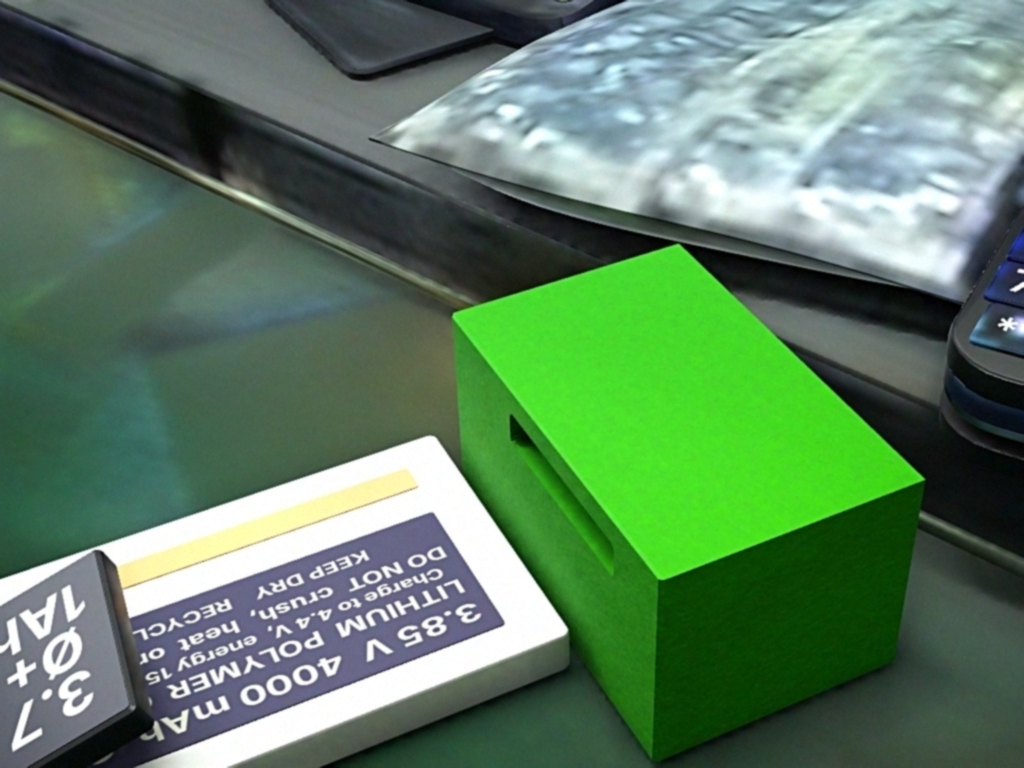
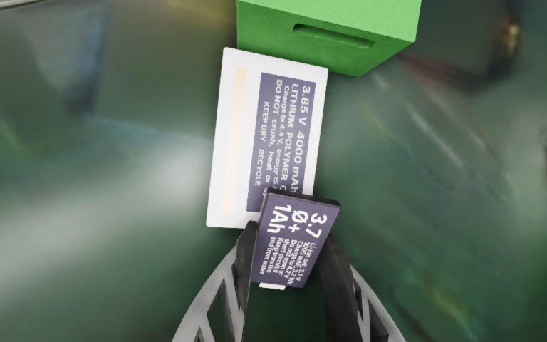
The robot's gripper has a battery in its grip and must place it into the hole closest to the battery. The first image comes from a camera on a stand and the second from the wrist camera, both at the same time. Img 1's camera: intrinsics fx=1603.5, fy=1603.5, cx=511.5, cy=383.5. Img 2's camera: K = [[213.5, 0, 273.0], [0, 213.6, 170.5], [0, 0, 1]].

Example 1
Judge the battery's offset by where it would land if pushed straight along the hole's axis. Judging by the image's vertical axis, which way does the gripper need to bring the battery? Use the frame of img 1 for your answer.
Down

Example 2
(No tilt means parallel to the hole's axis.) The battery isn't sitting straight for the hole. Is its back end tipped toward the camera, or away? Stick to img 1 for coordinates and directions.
Away

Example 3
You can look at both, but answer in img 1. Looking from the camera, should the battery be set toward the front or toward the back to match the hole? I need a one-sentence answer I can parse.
It should be set toward the front.

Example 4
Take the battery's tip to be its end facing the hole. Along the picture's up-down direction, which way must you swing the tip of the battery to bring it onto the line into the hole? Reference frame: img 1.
Downward
